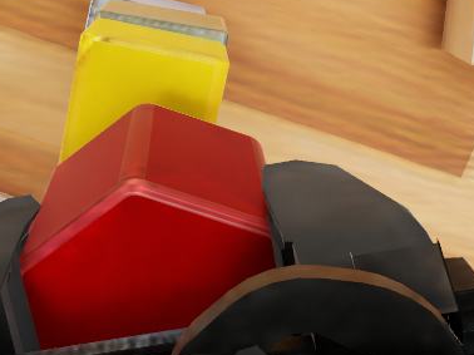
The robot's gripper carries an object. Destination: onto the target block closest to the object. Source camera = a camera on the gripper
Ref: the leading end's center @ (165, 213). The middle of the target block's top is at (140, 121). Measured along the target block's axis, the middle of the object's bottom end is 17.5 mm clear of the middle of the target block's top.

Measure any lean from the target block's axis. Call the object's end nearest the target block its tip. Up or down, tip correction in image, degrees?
Down 3°
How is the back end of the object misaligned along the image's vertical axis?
Tilted down
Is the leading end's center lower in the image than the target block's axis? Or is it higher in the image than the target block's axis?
lower
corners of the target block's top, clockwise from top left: (81, 31), (229, 61), (196, 207), (56, 179)
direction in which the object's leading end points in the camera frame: [0.03, -0.32, 0.95]
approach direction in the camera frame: [0.04, -0.26, 0.96]
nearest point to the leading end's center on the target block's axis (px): (135, 143)
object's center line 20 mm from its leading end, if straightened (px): (161, 253)
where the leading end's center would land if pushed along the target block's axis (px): (167, 185)
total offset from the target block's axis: 14.0 mm
